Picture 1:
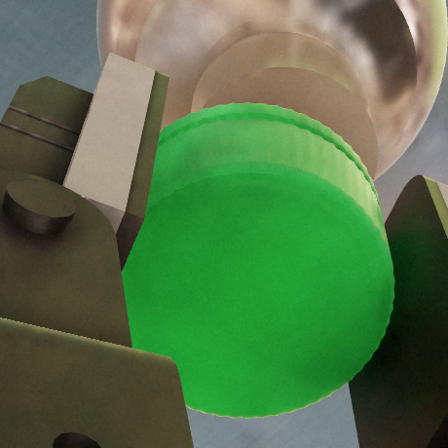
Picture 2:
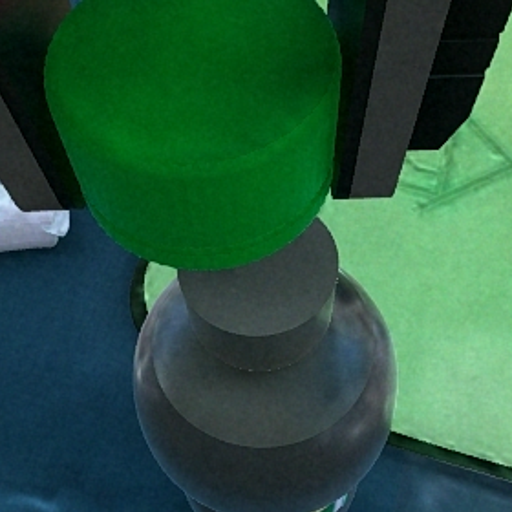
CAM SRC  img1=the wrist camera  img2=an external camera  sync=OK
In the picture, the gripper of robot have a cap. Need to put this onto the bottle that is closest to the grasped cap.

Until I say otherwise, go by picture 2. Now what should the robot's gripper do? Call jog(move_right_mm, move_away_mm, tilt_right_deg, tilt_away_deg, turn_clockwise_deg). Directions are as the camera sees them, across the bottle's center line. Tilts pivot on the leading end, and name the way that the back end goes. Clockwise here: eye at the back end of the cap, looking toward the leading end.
jog(5.3, -0.2, 0, -1, 0)
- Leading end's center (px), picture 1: (246, 225)
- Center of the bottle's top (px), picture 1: (283, 157)
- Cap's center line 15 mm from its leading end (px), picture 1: (249, 291)
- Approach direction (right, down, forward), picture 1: [-0.03, -0.44, 0.90]
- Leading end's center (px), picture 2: (208, 166)
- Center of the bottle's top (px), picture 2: (257, 261)
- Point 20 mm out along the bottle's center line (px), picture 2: (252, 181)
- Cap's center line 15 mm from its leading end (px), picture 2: (193, 68)
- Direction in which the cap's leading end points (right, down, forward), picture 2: [0.03, 0.43, 0.90]
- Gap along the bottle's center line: 23.5 mm
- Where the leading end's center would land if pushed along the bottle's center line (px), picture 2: (223, 263)
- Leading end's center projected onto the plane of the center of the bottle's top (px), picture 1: (245, 144)
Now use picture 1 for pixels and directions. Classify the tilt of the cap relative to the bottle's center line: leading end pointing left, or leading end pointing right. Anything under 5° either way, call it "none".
none
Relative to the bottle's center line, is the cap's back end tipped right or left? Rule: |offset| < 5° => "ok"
ok
